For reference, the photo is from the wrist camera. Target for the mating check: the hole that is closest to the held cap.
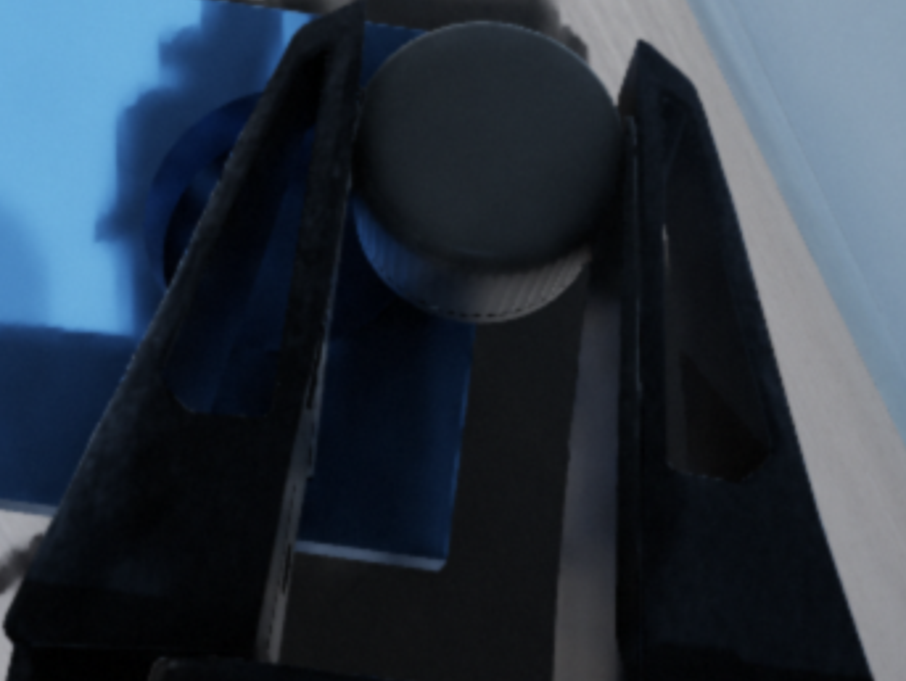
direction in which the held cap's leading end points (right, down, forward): [-0.08, 0.48, 0.88]
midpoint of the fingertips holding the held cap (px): (497, 56)
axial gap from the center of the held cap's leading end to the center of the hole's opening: 2.2 mm

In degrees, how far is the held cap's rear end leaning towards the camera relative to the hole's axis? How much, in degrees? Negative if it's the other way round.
+1
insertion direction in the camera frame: [-0.09, 0.49, 0.87]
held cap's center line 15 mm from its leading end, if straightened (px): (488, 149)
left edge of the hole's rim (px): (144, 211)
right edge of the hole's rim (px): (429, 209)
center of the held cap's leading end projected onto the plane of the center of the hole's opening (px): (475, 209)
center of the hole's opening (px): (289, 210)
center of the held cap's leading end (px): (477, 202)
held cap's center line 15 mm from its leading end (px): (487, 150)

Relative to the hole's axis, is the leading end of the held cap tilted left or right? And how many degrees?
right, 1°
